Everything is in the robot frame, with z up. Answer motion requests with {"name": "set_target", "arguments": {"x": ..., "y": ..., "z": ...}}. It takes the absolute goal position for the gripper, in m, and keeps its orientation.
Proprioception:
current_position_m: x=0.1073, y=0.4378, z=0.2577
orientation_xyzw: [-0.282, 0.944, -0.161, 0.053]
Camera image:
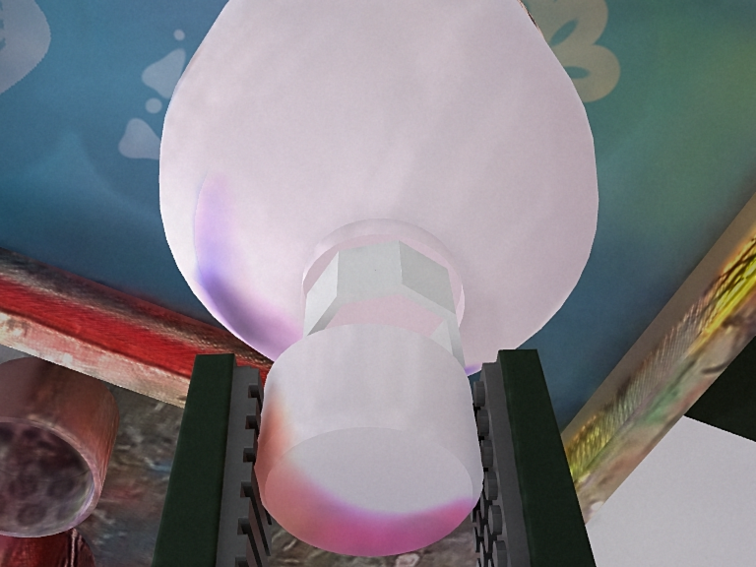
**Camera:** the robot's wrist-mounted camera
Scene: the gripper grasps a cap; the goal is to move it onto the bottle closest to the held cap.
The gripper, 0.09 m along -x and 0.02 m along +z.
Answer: {"name": "set_target", "arguments": {"x": 0.0173, "y": 0.4378, "z": 0.2777}}
